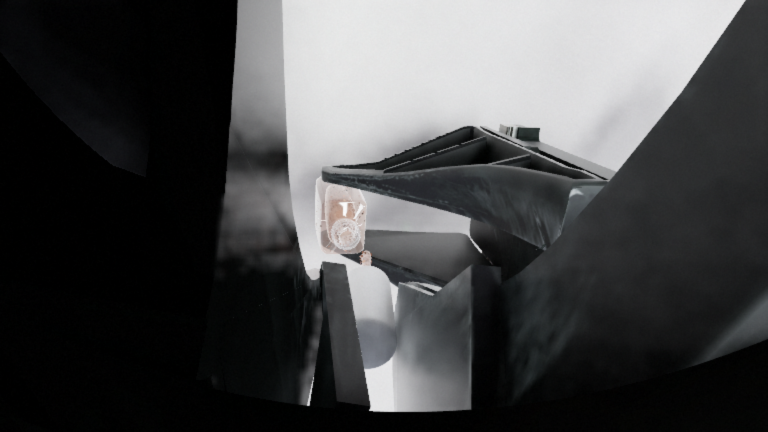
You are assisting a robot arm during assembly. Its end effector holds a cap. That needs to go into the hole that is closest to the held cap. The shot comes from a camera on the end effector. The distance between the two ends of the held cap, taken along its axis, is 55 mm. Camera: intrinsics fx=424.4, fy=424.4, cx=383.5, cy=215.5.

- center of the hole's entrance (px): (347, 238)
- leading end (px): (365, 254)
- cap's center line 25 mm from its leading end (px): (366, 288)
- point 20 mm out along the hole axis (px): (354, 260)
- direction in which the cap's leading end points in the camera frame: [-0.04, -0.32, 0.95]
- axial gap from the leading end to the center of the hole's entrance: 21 mm
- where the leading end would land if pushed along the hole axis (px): (357, 232)
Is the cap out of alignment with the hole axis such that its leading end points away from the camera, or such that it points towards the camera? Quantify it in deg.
4.4° away
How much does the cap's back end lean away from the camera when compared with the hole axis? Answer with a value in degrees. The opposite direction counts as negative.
-4.4
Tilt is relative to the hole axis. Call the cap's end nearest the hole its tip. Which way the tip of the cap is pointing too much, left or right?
It points too much to the right.
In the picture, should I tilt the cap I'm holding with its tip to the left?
Yes
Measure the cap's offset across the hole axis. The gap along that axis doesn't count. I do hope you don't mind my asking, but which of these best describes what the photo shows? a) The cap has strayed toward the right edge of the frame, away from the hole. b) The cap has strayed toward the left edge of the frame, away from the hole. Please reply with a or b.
a
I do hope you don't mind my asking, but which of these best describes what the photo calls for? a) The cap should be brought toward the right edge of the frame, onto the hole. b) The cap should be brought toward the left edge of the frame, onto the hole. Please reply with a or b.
b
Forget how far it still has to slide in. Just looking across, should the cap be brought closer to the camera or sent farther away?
farther away
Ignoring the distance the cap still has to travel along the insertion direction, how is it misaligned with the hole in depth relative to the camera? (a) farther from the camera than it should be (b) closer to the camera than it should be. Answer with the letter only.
b
